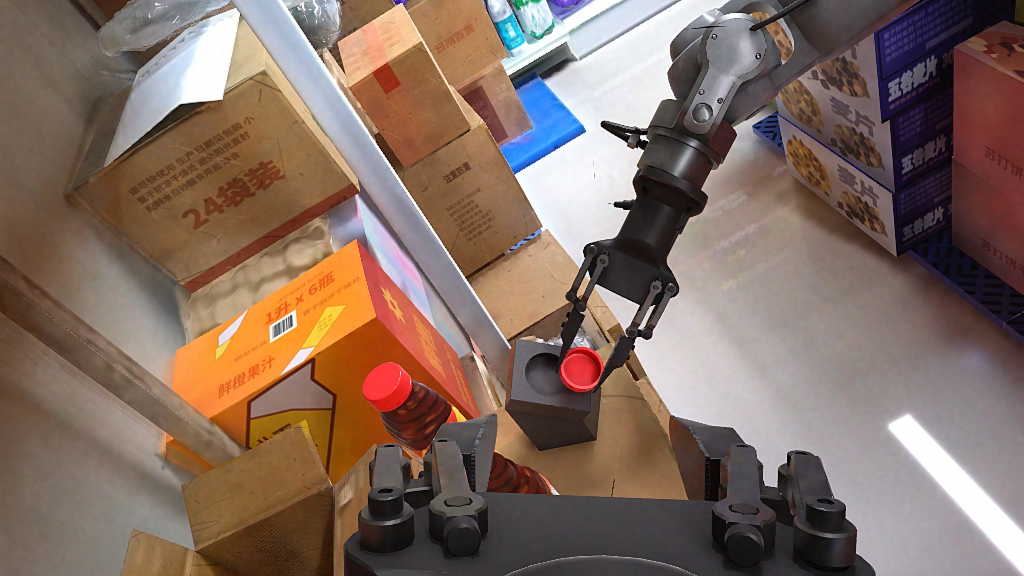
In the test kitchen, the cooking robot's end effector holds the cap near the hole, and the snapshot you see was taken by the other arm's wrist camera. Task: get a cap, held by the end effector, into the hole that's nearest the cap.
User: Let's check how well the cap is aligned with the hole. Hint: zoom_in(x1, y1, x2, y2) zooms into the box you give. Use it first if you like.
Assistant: zoom_in(500, 320, 660, 480)
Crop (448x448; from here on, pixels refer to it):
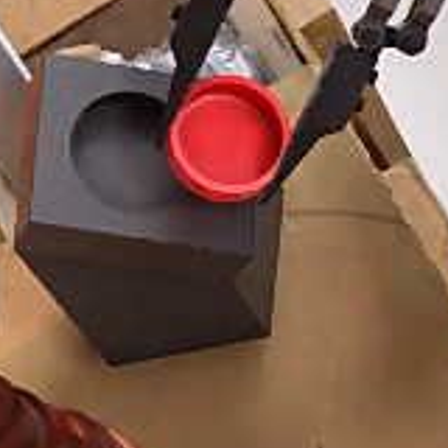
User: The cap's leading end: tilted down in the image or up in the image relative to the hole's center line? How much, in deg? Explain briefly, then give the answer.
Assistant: Leading end at [222, 145]
10 mm back along its center line: [227, 138]
If it were straight, that would be at [231, 134]
The difference has a component of 4.3 px down in the image
At about 2.83 px/mm, that's 4.3 / 2.83 = 1.5 mm
Its rear end leans asin(1.5 / 10) = 9° that way, so its leading end points up in the image
So: 9° up
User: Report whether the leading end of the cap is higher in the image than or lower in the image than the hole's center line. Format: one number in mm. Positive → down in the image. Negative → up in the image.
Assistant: 3.4
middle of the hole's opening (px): [133, 151]
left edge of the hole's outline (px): [69, 146]
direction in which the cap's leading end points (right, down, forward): [-0.05, 0.34, 0.94]
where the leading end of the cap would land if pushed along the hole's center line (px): [208, 165]
